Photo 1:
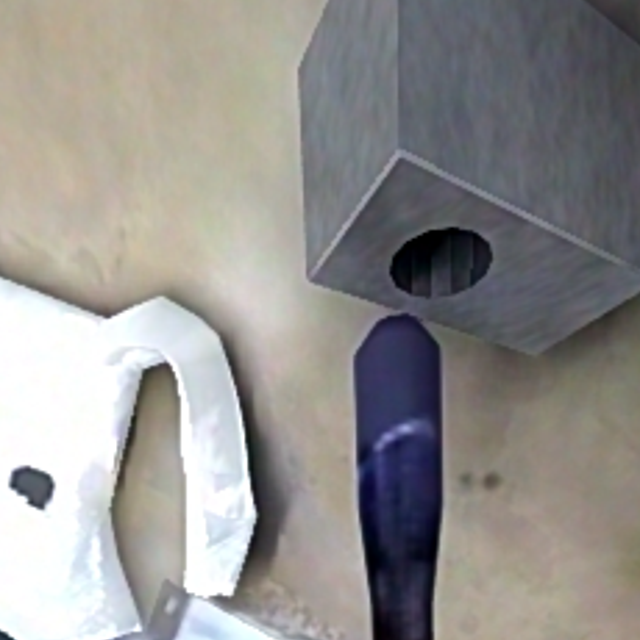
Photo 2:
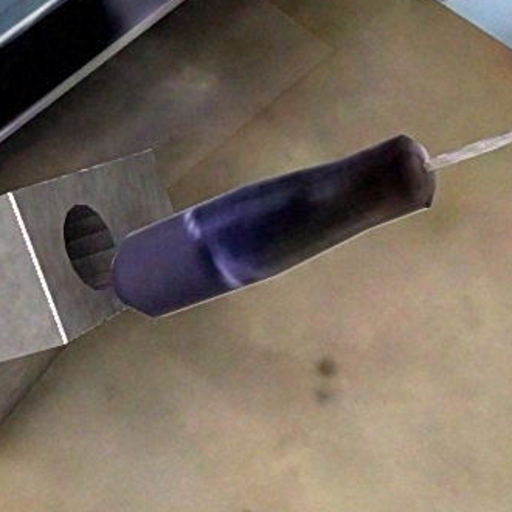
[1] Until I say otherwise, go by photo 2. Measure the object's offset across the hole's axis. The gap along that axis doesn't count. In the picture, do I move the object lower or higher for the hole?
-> Move it higher in the picture.

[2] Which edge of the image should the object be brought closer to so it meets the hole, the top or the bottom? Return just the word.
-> top

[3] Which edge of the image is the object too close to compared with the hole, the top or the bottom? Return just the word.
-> bottom

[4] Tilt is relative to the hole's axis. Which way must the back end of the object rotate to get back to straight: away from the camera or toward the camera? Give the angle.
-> Away from the camera, 2°

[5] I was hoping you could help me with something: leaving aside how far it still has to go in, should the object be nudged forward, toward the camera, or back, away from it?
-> back

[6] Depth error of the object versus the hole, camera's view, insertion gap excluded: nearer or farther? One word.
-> nearer

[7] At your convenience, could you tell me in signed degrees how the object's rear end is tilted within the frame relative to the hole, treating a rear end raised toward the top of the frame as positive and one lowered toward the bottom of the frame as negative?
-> +3°

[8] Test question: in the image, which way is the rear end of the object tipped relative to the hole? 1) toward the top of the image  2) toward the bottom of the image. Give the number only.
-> 1
